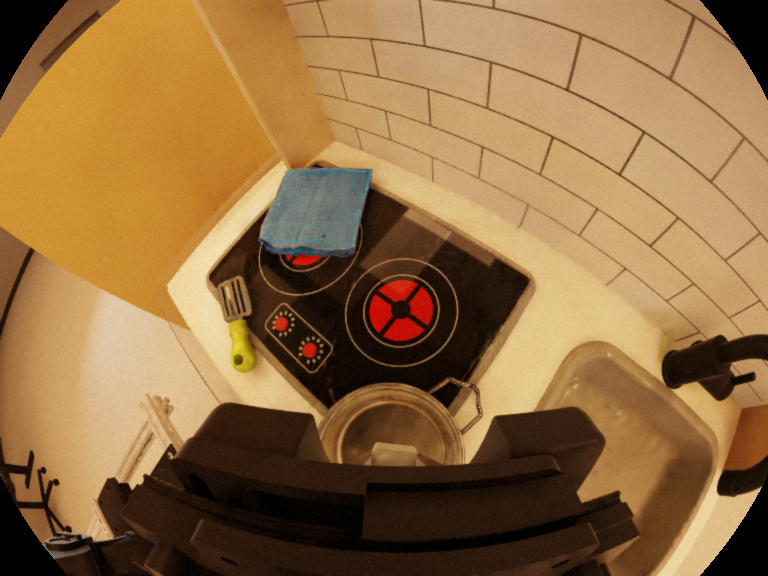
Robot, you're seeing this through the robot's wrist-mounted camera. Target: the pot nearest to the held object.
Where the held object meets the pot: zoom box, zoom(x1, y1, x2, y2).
zoom(260, 256, 580, 576)
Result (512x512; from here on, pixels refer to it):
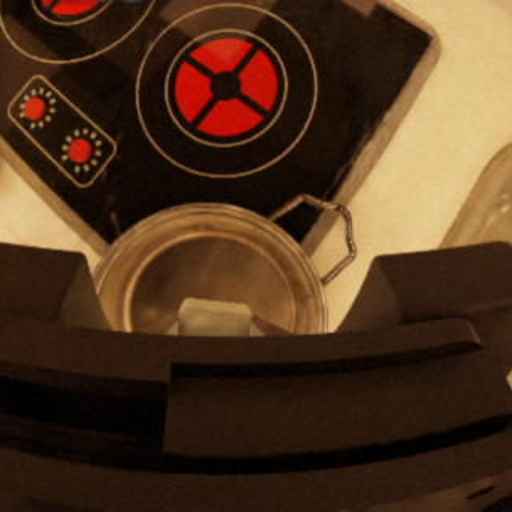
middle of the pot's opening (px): [200, 325]
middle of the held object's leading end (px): [213, 331]
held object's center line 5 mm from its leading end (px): [212, 334]
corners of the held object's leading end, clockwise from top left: [184, 296], [249, 303], [241, 363], [176, 357]
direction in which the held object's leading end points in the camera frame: [0.04, 0.36, 0.93]
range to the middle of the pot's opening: 19.6 cm
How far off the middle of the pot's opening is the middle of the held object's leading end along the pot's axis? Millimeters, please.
Unclear when looking along the axis: probably 0 to 17 mm. A look from the side would help.
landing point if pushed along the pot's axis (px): [217, 325]
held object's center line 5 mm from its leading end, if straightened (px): [211, 333]
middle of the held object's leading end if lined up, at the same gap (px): [195, 331]
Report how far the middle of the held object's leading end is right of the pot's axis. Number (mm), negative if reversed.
6.6
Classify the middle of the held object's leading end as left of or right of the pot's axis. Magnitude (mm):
right, 6.6 mm
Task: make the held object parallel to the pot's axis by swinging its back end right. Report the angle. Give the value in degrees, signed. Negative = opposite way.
-7
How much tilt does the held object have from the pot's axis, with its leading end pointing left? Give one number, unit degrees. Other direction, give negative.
7
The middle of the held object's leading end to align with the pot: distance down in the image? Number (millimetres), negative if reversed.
0.3
